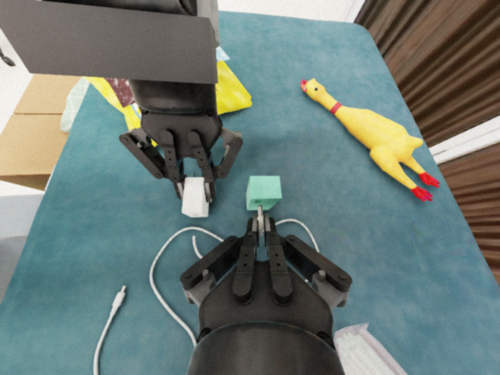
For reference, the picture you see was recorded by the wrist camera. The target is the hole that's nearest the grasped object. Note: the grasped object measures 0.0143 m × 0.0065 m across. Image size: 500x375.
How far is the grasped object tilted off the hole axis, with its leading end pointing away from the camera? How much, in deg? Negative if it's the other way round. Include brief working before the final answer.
If it were straight, the grasped object would be seen about 78° from end-on
It's seen about 99° from end-on
Its rear end leans 99 - 78 = 21° away from the camera, so its leading end points toward the camera
So: -21
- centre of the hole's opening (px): (258, 201)
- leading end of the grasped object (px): (260, 205)
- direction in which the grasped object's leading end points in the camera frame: [-0.04, -1.00, -0.03]
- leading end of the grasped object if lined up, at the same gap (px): (258, 206)
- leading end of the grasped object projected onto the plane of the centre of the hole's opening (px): (259, 201)
